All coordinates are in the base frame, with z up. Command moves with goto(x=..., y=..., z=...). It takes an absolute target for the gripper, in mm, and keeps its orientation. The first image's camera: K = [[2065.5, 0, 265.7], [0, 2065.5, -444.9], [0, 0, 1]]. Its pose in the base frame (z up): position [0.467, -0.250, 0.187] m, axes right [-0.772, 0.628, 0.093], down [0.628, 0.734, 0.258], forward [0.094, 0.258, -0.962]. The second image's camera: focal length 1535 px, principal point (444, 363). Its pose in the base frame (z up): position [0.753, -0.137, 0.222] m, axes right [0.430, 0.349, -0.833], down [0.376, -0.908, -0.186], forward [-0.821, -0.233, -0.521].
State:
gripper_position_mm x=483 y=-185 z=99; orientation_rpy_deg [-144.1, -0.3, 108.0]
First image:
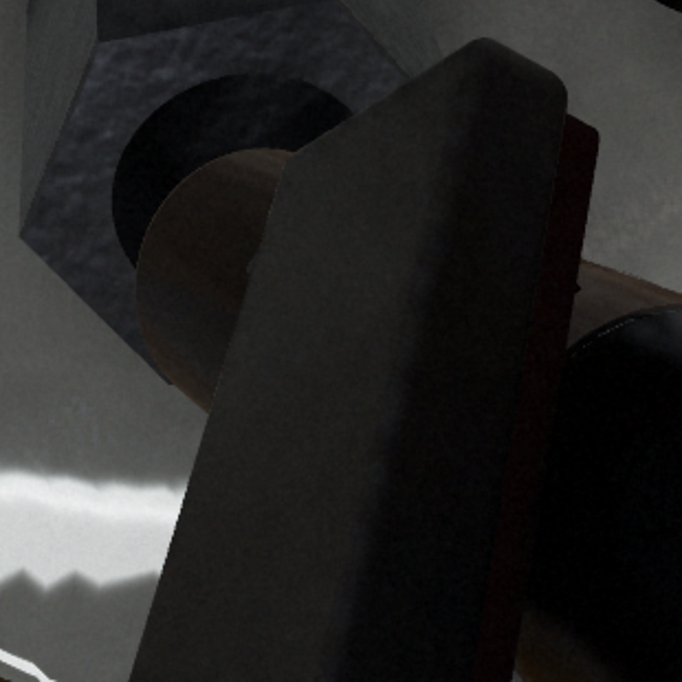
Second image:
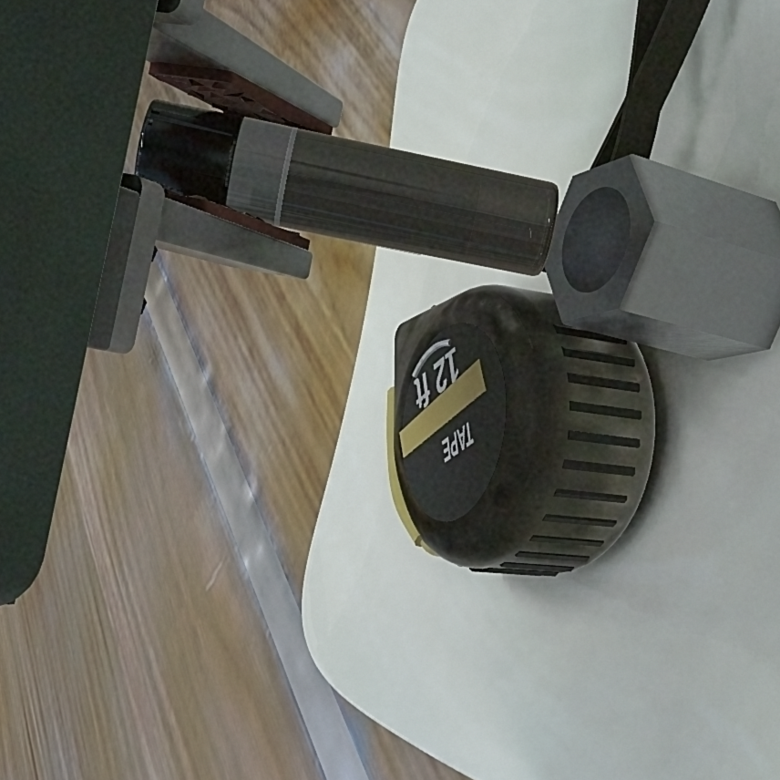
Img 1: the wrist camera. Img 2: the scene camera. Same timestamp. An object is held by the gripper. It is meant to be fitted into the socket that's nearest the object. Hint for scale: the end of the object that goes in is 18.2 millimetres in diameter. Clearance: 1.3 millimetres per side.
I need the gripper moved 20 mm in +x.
goto(x=503, y=-185, z=99)
